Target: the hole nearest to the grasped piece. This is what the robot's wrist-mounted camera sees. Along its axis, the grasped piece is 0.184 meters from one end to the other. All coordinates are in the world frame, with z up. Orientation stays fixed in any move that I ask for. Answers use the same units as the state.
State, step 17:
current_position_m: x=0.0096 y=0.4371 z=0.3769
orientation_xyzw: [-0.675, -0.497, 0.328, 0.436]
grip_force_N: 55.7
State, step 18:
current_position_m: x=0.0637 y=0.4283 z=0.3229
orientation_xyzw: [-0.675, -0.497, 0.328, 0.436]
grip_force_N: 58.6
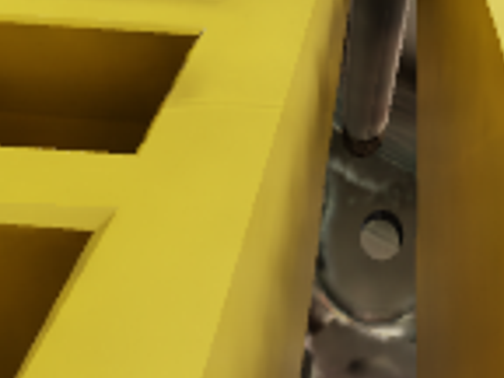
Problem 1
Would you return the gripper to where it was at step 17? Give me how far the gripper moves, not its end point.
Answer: x=-0.0541 y=0.0088 z=0.0540
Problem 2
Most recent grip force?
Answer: 58.6 N
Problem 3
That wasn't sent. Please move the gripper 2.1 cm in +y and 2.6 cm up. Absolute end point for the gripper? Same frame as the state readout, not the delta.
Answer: x=0.0637 y=0.4493 z=0.3489
